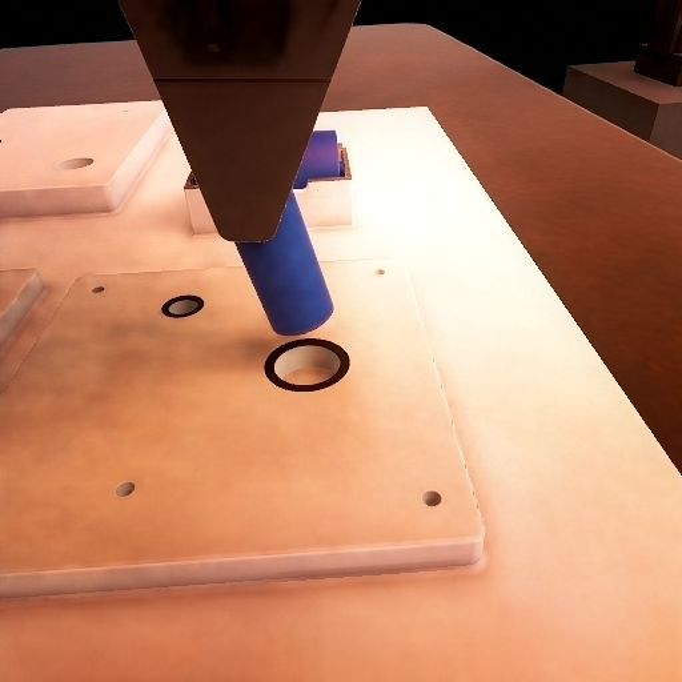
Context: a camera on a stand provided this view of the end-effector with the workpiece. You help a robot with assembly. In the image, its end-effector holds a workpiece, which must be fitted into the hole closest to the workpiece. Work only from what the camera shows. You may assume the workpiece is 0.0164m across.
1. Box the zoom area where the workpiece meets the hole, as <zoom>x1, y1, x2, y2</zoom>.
<zoom>200, 210, 400, 410</zoom>
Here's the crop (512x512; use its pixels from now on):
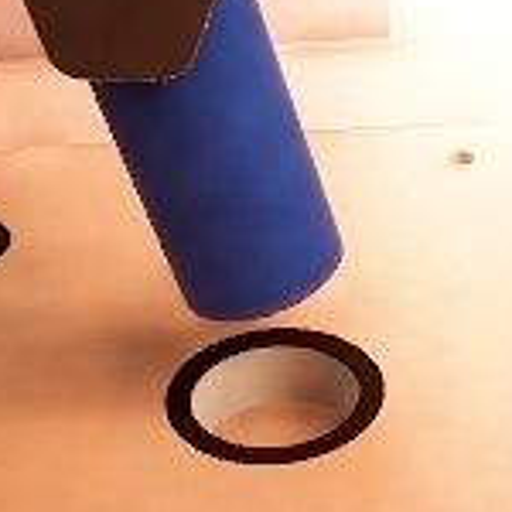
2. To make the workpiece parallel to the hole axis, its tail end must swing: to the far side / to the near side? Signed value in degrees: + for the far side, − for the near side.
-2
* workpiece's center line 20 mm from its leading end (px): (193, 94)
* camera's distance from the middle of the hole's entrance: 14.7 cm
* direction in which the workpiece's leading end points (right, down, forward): [0.28, 0.78, 0.57]
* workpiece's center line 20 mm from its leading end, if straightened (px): (247, 86)
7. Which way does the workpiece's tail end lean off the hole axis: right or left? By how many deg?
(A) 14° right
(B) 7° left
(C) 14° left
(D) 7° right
C
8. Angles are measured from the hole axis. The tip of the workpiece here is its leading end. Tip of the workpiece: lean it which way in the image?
Left
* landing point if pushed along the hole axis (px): (274, 375)
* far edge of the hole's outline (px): (270, 341)
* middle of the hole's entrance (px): (275, 391)
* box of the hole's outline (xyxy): [189, 341, 359, 447]
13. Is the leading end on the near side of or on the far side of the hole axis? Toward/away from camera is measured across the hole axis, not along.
far side
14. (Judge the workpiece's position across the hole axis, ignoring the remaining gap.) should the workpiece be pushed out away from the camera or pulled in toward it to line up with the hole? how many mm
pulled in toward the camera, 2.8 mm
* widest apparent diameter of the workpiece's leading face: 169 px
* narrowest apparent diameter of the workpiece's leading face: 87 px
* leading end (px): (264, 273)
